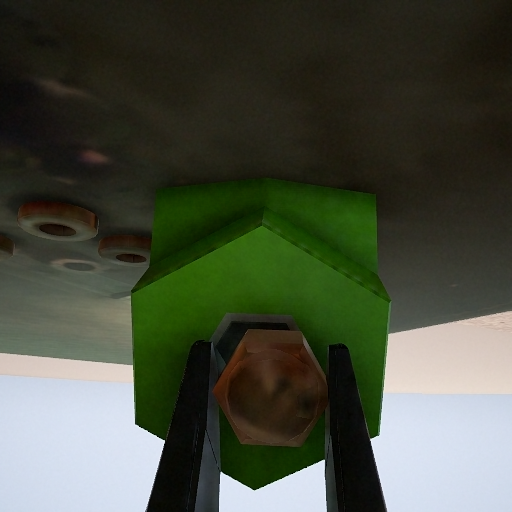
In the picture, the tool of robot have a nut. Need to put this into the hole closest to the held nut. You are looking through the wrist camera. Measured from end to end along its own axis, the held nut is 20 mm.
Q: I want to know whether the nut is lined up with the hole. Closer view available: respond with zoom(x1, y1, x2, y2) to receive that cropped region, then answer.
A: zoom(150, 230, 410, 490)
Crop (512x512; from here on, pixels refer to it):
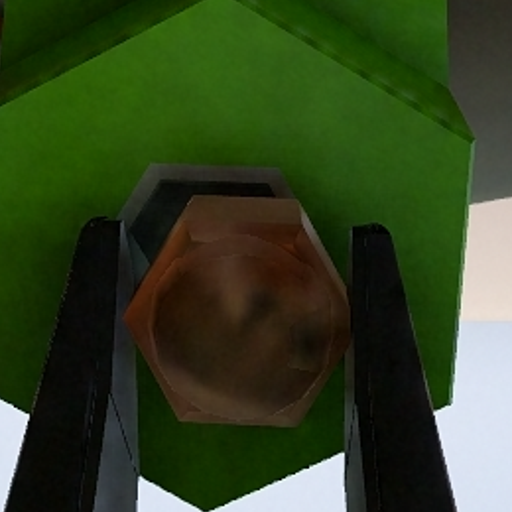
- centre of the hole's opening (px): [212, 268]
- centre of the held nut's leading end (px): [243, 283]
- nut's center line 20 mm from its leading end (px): [239, 345]
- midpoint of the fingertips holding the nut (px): [244, 286]
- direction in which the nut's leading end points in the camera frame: [0.04, -0.04, 1.00]
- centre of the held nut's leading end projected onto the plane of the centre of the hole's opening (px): [244, 246]
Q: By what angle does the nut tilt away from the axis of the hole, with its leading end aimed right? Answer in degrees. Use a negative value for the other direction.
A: 1
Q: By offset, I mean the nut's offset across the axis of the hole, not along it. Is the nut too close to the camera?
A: Yes.
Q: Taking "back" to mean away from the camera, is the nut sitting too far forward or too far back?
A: too far forward
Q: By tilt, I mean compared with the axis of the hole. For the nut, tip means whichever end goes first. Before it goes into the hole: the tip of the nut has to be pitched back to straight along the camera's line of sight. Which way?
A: Toward the lens
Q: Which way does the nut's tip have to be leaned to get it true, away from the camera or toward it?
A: Toward
